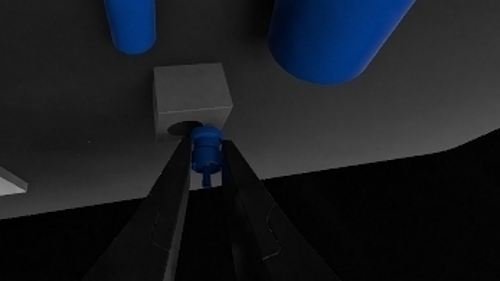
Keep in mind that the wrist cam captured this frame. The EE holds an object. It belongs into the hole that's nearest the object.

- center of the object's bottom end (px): x=206, y=134
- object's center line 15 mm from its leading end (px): x=206, y=168
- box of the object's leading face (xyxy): [190, 125, 222, 141]
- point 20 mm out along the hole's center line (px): x=192, y=175
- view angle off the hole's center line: 68.6°
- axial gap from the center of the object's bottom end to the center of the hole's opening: 4.3 mm
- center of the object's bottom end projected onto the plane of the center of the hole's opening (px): x=204, y=124
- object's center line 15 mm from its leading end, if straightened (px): x=213, y=169
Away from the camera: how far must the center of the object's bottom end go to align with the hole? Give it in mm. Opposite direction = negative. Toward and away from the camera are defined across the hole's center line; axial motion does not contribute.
0.1
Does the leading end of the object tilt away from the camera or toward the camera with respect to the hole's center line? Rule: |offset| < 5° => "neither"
away
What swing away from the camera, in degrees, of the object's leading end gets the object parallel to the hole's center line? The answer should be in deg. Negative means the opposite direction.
-7.7
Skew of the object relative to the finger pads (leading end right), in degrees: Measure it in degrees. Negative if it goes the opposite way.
0.0
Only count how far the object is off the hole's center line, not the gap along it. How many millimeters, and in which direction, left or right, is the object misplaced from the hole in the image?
9.0 mm, right
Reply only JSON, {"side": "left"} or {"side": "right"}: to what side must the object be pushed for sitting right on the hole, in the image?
{"side": "left"}
